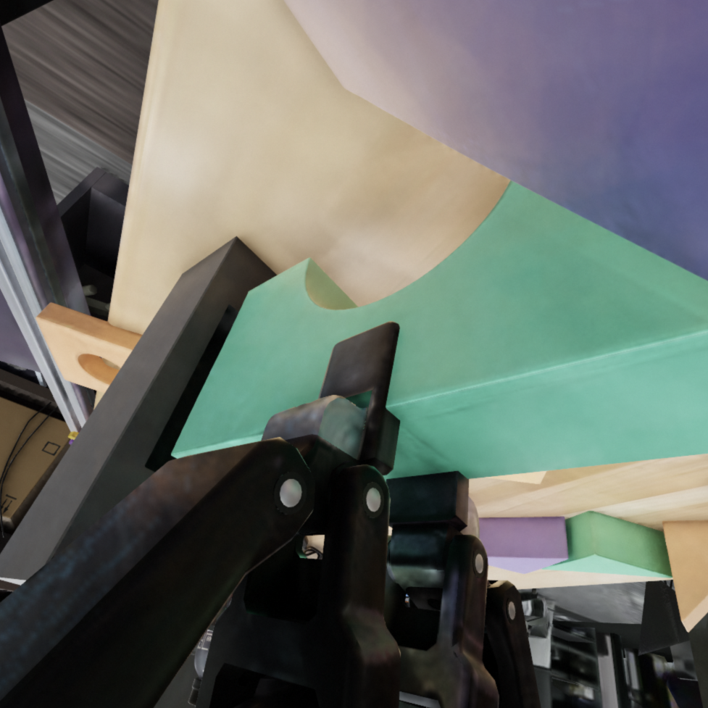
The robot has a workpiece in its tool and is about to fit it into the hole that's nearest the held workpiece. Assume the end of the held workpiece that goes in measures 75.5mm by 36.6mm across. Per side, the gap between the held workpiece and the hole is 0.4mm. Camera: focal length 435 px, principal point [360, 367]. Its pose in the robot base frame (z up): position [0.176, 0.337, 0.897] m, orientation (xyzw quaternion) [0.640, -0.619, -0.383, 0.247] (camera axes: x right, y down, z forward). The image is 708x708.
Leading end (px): [251, 388]
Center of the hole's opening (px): [230, 399]
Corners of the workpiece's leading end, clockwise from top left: [247, 290], [307, 341], [254, 499], [169, 455]
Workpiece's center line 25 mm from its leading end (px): [294, 373]
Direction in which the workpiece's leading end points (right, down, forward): [-0.78, 0.24, 0.58]
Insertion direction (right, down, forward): [-0.78, 0.25, 0.58]
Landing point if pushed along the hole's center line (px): [232, 394]

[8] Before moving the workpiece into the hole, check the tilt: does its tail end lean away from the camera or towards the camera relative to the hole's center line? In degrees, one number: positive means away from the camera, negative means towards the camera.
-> -0.2

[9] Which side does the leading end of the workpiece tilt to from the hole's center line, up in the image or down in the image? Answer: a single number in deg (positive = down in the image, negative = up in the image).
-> -0.4

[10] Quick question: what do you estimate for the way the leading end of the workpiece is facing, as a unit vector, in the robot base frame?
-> [-0.56, 0.83, -0.01]

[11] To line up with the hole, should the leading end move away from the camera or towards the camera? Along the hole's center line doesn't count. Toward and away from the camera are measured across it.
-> Towards

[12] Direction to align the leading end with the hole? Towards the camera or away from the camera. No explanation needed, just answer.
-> Towards

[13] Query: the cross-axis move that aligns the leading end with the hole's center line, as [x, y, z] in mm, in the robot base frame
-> [-0.1, 0.0, 2.6]

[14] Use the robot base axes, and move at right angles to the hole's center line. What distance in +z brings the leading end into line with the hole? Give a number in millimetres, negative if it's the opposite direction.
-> 2.6

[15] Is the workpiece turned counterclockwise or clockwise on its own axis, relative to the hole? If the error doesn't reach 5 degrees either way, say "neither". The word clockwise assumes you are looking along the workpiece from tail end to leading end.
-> neither

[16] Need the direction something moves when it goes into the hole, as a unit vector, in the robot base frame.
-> [-0.57, 0.82, 0.00]
